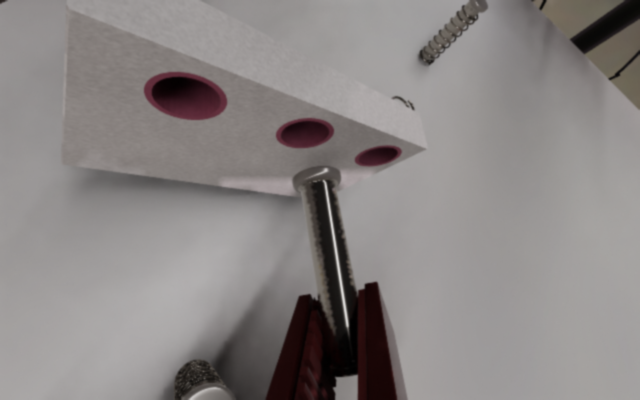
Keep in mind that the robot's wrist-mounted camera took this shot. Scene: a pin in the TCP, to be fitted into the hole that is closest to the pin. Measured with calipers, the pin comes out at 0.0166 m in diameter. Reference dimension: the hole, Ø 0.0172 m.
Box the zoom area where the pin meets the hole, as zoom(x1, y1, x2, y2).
zoom(190, 100, 490, 400)
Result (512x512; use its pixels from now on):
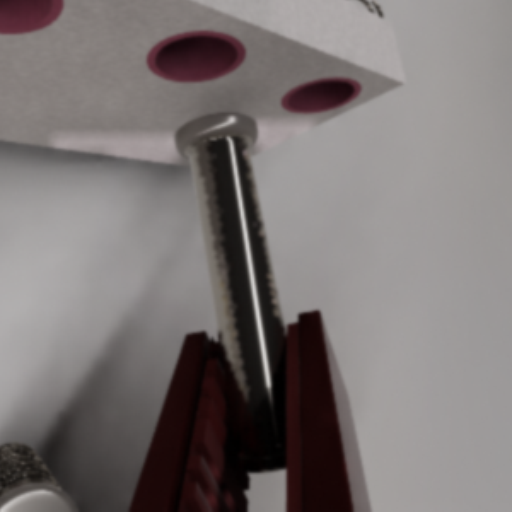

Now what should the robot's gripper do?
Swing the pin's tail end 3 degrees left, pivoting on its leading end. Move the pin 2.1 mm left. Then push it straight in.
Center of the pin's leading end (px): (215, 129)
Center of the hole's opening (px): (196, 58)
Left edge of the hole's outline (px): (155, 63)
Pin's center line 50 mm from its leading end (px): (263, 399)
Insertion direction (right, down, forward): [-0.11, -0.95, 0.30]
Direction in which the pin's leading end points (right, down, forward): [-0.17, -0.94, 0.31]
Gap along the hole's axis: 16.2 mm
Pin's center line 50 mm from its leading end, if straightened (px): (247, 401)
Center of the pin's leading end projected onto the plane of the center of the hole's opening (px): (206, 57)
